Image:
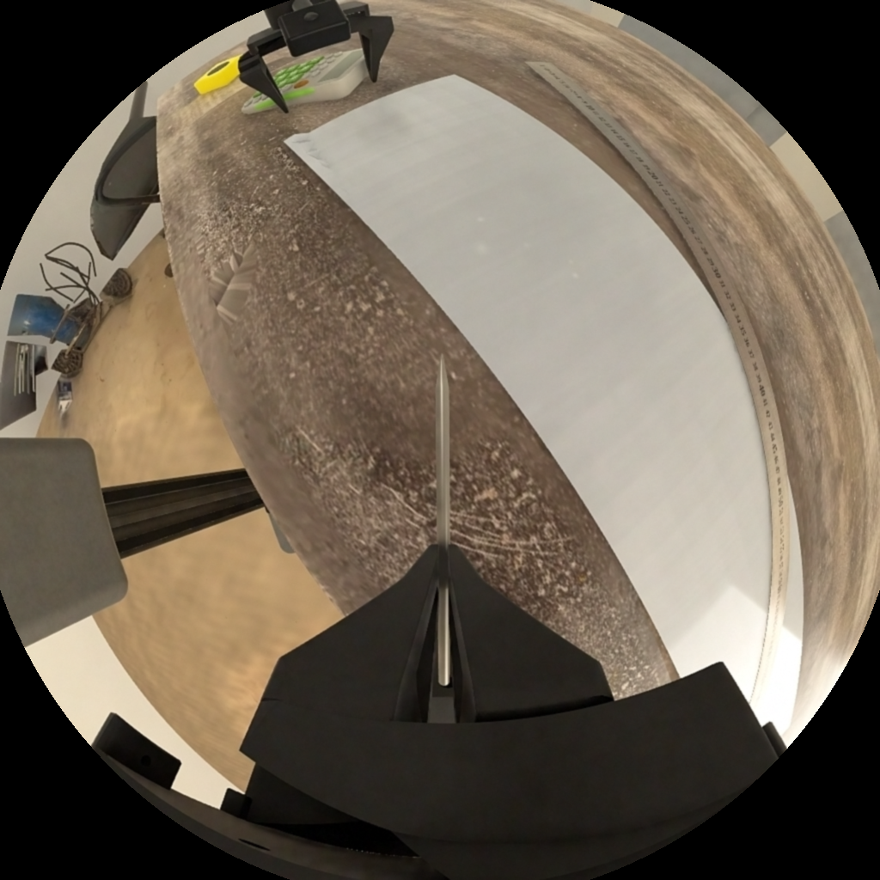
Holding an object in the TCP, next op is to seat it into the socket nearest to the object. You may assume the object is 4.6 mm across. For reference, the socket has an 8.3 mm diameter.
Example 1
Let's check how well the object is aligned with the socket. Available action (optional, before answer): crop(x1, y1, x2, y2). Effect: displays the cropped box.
crop(400, 630, 500, 730)
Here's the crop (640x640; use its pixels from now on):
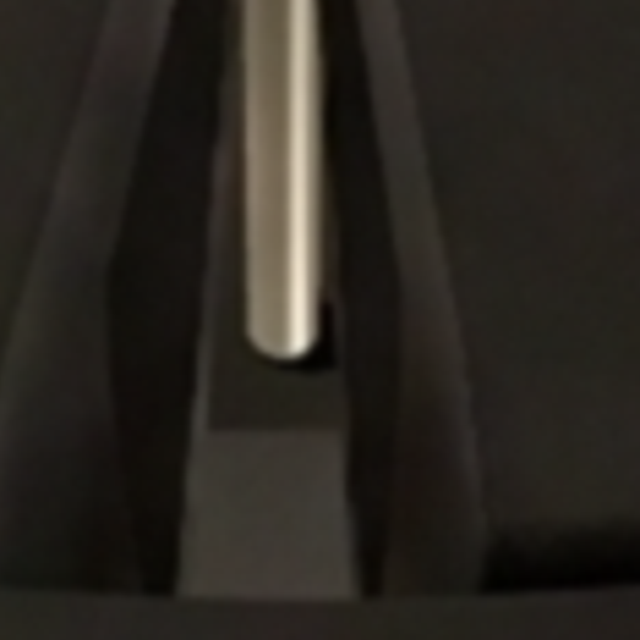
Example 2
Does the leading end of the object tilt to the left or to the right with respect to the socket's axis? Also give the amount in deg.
Left, 1°
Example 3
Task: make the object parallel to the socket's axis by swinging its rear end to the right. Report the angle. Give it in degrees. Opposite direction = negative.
-1
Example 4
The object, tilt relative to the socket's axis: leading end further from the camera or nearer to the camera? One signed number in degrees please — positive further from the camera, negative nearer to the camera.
1
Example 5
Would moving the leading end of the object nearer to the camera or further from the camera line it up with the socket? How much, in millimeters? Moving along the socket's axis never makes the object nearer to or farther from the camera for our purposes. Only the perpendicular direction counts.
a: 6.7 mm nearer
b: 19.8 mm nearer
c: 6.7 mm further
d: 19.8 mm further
c
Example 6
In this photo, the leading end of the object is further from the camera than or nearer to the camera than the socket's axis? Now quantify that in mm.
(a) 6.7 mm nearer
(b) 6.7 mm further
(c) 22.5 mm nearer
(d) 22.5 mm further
a
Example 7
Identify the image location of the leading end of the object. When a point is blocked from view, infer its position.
[283, 340]
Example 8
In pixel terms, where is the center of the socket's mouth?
[312, 336]
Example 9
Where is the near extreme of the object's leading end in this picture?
[284, 362]
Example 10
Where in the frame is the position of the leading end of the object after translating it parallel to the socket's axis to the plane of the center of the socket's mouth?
[285, 399]
